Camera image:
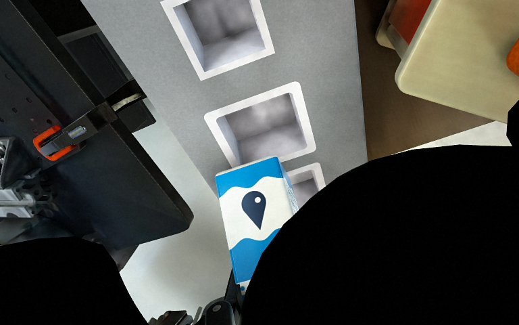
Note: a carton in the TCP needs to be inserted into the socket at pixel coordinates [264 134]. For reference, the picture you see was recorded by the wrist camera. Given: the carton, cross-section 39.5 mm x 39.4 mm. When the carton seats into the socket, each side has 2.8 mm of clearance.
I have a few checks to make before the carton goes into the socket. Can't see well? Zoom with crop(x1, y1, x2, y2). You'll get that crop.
crop(130, 40, 390, 300)
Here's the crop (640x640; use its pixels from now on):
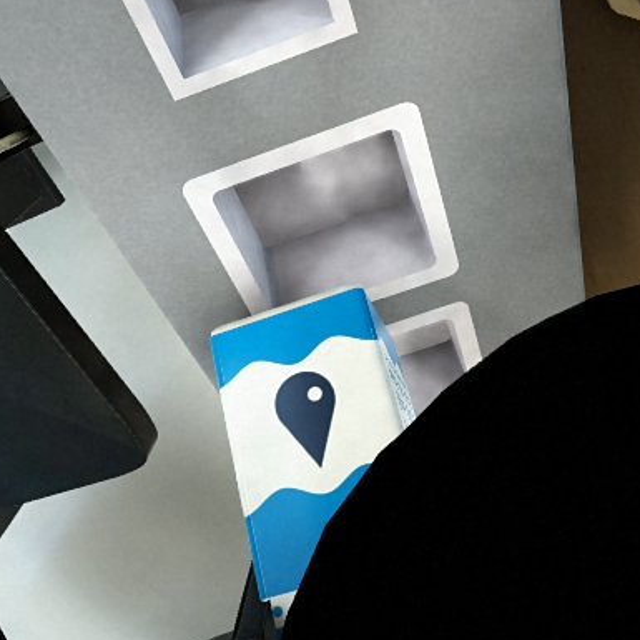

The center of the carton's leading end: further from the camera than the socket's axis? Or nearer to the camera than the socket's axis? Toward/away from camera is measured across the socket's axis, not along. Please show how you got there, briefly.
Leading end at (304, 330), socket at (331, 232)
Gap along the axis ≈ 6.3 mm
Pushed straight in, it lands at (300, 313)
Its miss has a component of 71.7 px further from the camera
Scale that way ≈ 2.87 px/mm
Offset = 71.7 / 2.87 = 25.0 mm
=> Further

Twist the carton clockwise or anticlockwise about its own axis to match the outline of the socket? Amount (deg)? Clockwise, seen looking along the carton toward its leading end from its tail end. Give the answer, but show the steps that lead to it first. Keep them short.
Across its leading end, its midline runs from (235, 353) to (374, 306)
Matched to the socket, that would run from (234, 352) to (374, 307)
So it's rolled about 2° anticlockwise
=> Clockwise, 2 degrees

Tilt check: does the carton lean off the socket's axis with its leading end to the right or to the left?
Left

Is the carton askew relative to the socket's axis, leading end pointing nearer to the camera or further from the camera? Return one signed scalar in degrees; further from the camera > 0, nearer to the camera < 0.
-19

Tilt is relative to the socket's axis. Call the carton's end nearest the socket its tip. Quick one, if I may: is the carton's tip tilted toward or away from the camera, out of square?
Toward

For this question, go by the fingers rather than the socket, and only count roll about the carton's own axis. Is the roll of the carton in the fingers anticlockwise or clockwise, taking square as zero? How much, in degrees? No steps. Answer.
Anticlockwise, 2 degrees

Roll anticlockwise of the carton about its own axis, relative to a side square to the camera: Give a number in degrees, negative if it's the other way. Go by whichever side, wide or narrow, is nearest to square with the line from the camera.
+11

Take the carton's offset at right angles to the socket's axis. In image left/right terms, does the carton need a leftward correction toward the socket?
No

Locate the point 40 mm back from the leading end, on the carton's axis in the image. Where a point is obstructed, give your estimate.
(341, 480)

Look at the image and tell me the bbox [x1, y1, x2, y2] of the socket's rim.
[208, 125, 438, 320]

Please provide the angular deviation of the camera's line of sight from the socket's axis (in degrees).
41 degrees

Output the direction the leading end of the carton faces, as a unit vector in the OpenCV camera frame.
[-0.23, -0.87, 0.44]
